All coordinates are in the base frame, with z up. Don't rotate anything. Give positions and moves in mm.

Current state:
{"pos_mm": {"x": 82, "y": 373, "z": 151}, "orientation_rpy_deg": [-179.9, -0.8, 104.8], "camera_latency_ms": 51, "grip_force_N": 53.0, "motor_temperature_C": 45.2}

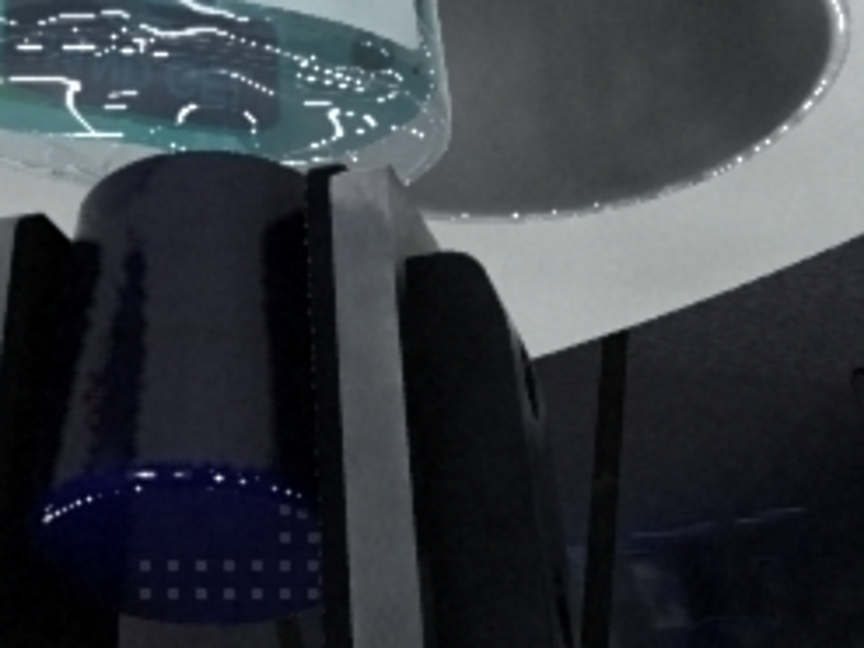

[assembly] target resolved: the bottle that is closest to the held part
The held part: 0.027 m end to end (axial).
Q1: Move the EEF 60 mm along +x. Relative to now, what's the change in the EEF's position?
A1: {"x": 60, "y": 0, "z": 0}

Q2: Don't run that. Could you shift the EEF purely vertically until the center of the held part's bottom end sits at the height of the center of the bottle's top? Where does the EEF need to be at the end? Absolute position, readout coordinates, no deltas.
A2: {"x": 82, "y": 373, "z": 145}
